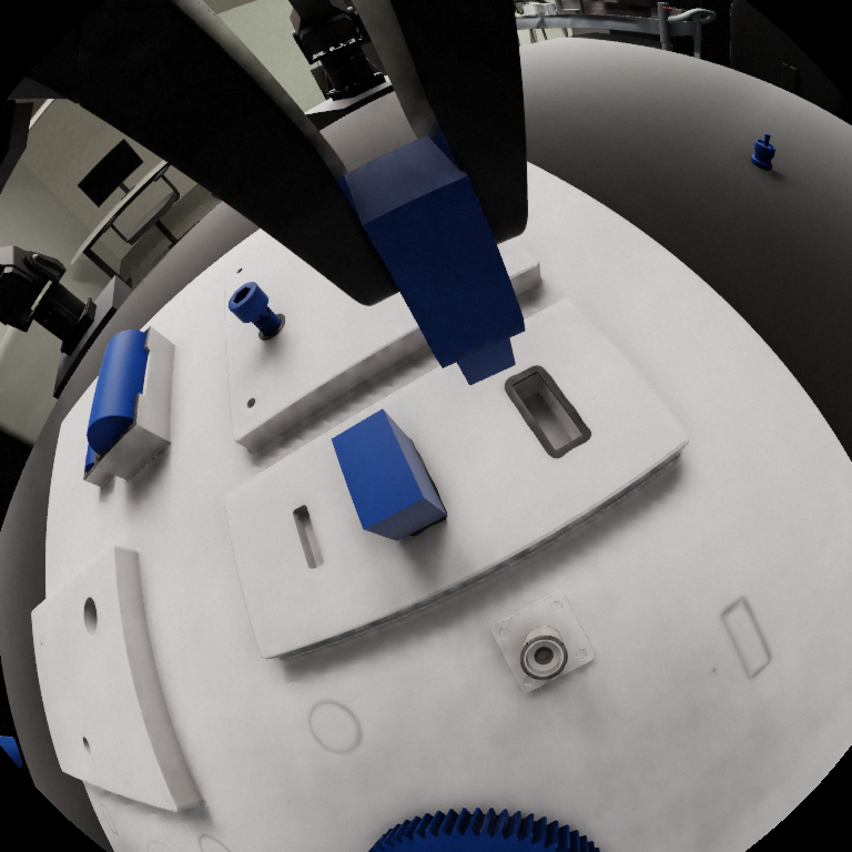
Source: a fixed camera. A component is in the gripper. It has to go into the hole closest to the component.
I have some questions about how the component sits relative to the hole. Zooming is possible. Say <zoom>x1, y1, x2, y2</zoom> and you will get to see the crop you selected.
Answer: <zoom>260, 0, 760, 500</zoom>
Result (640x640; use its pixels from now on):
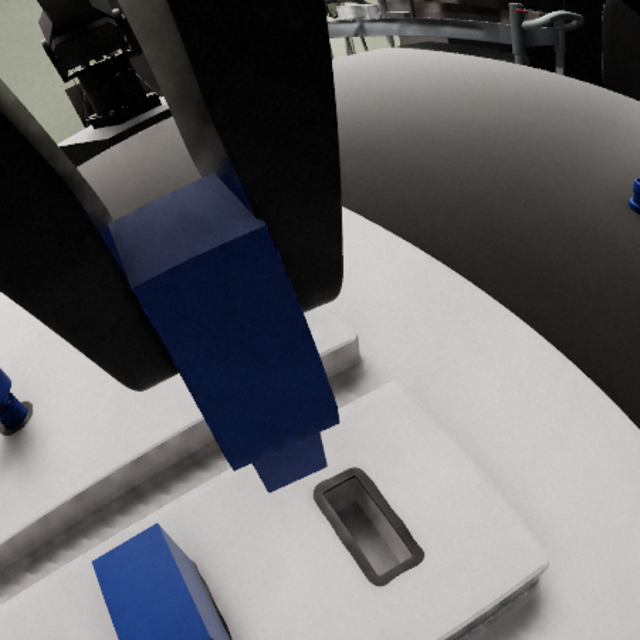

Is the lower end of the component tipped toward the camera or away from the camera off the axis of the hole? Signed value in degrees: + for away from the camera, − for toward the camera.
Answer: 8

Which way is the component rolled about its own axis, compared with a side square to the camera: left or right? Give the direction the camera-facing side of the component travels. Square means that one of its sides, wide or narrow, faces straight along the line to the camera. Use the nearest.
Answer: Right

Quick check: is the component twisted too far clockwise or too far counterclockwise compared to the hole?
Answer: clockwise

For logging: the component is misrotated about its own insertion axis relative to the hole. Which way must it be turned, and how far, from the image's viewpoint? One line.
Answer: counterclockwise 8 degrees

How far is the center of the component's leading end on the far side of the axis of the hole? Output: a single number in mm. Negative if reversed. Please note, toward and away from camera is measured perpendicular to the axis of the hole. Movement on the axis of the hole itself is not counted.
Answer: -2

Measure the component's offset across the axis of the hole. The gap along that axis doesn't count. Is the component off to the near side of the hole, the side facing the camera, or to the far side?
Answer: near

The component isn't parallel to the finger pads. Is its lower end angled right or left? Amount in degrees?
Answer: 0°

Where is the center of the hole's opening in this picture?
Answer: [366, 522]

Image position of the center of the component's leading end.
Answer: [265, 413]

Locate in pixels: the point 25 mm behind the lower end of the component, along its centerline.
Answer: [185, 237]

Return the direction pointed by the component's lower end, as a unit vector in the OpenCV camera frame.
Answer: [0.31, 0.27, 0.91]

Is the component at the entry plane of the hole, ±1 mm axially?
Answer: No

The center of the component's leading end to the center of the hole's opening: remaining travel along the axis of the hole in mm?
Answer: 36 mm

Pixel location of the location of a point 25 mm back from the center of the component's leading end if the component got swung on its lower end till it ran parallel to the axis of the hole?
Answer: [192, 213]

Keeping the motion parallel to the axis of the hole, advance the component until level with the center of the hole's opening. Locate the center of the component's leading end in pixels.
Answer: [306, 544]
